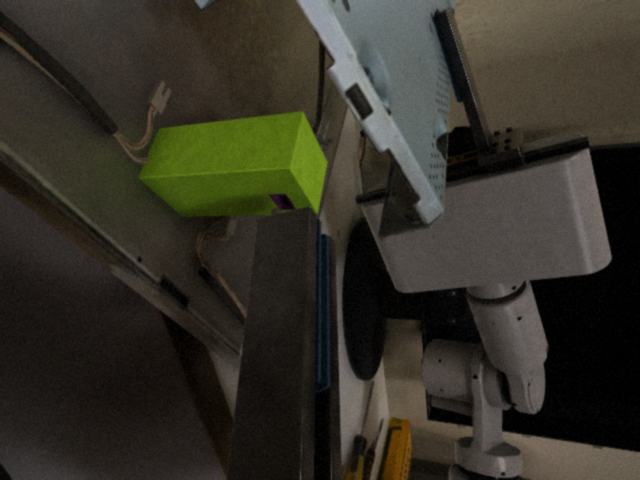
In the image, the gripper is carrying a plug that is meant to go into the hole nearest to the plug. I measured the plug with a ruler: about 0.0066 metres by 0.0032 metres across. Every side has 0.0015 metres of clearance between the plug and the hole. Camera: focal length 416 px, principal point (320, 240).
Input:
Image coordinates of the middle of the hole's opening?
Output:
(282, 202)
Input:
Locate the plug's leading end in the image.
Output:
(279, 212)
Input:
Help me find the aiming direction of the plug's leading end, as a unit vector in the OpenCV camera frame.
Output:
[0.08, -0.84, 0.54]
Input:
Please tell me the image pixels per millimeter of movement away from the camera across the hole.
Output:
1.3
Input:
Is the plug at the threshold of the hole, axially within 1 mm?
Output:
no
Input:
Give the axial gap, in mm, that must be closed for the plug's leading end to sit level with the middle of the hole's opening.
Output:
6.6 mm
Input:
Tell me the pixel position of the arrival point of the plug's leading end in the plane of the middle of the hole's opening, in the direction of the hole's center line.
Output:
(283, 197)
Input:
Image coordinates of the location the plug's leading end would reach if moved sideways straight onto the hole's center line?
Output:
(279, 217)
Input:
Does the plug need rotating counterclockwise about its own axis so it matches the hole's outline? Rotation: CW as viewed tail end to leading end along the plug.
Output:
no
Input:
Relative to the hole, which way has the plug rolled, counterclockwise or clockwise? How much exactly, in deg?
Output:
counterclockwise, 16 degrees
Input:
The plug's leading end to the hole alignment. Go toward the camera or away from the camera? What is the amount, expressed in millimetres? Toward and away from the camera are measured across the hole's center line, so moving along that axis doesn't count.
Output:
away, 3.5 mm
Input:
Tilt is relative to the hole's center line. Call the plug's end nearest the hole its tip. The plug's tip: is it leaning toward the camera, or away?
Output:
away
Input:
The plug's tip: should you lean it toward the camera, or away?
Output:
toward
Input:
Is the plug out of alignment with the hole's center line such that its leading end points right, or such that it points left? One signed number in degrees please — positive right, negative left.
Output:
-3
